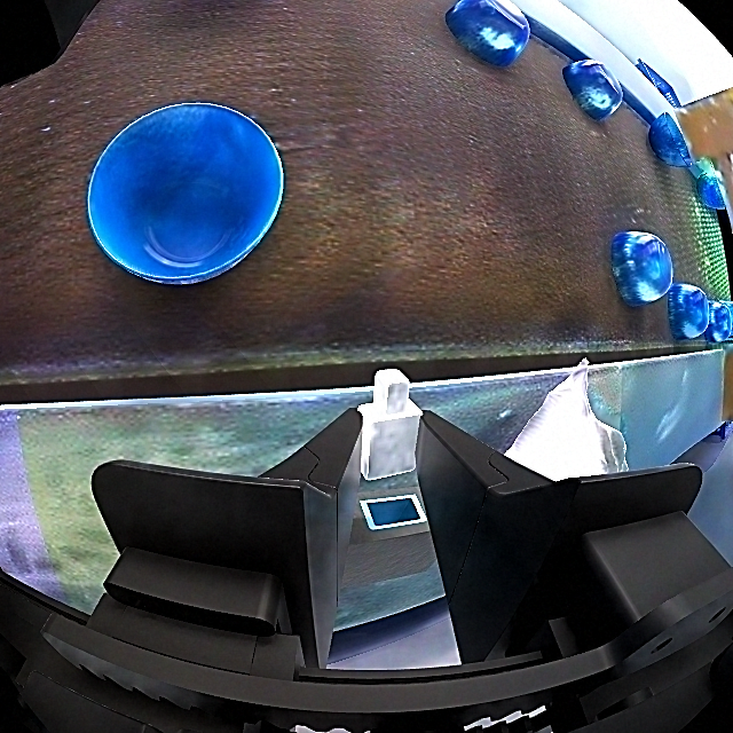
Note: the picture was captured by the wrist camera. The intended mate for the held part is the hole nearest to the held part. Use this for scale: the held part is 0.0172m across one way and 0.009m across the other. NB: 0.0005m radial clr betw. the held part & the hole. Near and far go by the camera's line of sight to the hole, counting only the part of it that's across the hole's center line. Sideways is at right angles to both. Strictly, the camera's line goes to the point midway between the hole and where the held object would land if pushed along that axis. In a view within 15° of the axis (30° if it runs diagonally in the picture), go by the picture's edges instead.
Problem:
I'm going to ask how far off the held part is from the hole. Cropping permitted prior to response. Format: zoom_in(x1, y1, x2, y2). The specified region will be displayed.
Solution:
zoom_in(220, 310, 490, 580)
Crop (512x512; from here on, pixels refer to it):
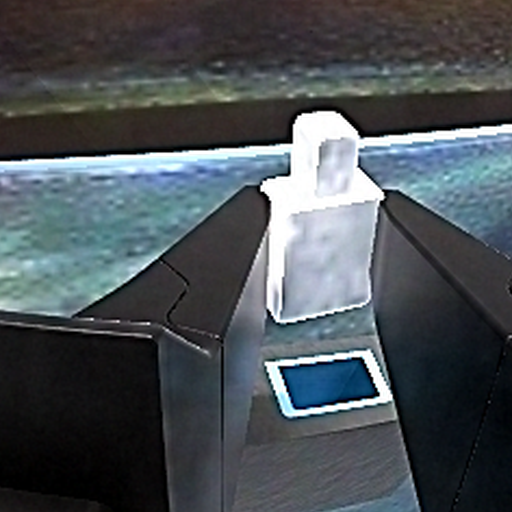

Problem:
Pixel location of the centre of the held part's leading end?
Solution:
[313, 299]

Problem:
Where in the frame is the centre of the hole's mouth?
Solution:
[330, 382]

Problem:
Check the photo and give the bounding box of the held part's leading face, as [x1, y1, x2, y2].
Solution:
[255, 274, 371, 327]

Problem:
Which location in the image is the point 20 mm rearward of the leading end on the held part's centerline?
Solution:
[323, 196]

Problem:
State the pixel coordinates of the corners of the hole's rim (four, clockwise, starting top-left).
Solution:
[277, 366], [362, 355], [381, 397], [294, 410]

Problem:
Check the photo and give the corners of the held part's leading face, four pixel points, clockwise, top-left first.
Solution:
[255, 293], [348, 274], [371, 305], [275, 327]

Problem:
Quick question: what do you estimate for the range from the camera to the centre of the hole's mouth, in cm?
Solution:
13.3 cm

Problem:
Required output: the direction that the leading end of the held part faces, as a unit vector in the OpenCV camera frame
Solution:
[-0.05, 0.92, 0.39]

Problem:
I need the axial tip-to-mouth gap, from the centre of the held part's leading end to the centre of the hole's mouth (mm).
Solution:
21.0

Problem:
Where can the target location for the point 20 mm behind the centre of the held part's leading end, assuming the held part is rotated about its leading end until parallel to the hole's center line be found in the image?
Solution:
[352, 212]

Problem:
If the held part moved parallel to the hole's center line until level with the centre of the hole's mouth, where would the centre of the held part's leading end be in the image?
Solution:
[281, 371]

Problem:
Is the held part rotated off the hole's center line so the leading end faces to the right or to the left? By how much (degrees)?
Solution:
14° right

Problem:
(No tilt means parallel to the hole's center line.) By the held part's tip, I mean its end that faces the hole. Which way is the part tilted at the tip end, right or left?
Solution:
Right

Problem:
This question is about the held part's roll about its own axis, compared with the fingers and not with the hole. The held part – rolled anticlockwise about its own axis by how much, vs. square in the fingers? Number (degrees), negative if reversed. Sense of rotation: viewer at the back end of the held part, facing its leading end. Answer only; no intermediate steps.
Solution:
+21

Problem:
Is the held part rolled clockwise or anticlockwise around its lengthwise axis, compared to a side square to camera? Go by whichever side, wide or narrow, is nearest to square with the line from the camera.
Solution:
anticlockwise
